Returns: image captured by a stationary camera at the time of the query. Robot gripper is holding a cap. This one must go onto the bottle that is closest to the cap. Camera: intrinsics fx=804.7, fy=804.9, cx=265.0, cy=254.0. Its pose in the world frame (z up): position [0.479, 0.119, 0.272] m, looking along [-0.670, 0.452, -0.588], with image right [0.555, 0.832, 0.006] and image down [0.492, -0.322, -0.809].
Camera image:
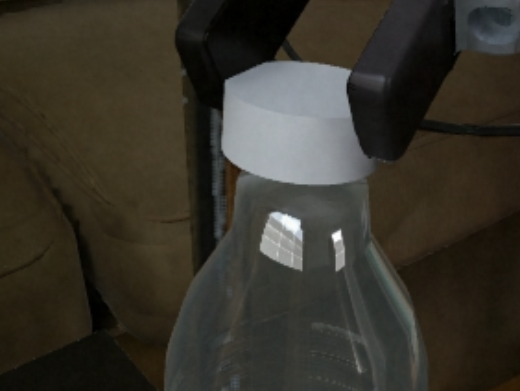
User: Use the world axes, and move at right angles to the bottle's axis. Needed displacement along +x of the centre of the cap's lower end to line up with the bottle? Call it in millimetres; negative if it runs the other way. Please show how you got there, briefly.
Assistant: Move right ≈ 0.4 mm, along [0.60, 0.80, 0.00]
Move to the far side ≈ 0.2 mm, along [-0.80, 0.60, 0.00]
x: 0.4 × 0.6 + 0.2 × -0.8 = 0.1 mm
=> +0.1
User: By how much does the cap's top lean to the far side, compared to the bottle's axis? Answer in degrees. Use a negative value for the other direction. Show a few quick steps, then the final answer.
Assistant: If it were straight, the cap would be seen about 61° from end-on
It's seen about 67° from end-on
Its top leans 67 - 61 = 6° to the far side, so its lower end points to the near side
=> +6
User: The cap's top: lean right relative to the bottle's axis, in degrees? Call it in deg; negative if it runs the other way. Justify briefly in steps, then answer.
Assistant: Lower end at (301, 149)
10 mm back along its center line: (306, 98)
If it were straight, that would be at (303, 100)
The difference has a component of 3.6 px right
At about 5.62 px/mm, that's 3.6 / 5.62 = 0.6 mm
Its top leans asin(0.6 / 10) = 3° that way, so its lower end points left
=> +3
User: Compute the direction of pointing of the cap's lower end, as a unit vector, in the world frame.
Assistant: [0.04, -0.11, -0.99]
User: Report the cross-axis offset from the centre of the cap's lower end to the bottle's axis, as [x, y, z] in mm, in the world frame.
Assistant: [0.1, 0.5, 0.0]
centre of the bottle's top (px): (302, 182)
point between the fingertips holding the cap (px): (284, 104)
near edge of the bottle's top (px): (301, 219)
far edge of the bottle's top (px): (303, 150)
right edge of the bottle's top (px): (369, 184)
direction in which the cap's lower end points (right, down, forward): [-0.08, 0.86, 0.51]
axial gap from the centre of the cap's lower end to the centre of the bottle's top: 7.1 mm
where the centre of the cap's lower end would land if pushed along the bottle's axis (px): (300, 183)
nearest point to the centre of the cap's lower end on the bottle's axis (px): (303, 149)
